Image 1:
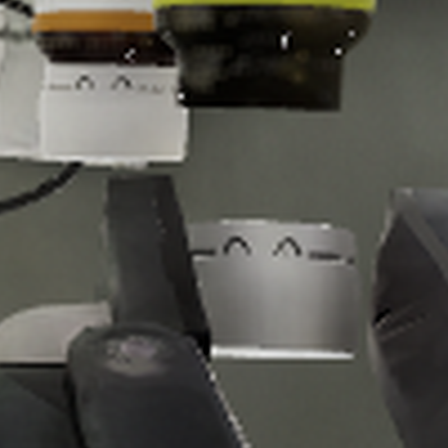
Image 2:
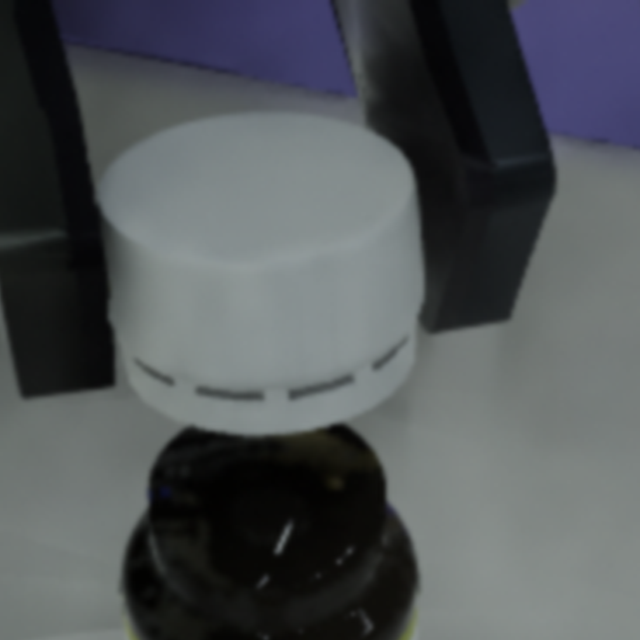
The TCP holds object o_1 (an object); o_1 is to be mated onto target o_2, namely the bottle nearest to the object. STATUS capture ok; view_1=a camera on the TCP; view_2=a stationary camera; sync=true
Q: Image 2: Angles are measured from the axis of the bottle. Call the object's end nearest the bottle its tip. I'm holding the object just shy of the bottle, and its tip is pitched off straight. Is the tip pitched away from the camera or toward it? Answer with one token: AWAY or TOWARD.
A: TOWARD

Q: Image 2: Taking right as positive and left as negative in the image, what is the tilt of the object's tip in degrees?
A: 3°

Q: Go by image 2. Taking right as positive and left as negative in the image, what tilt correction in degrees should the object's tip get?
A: -3°
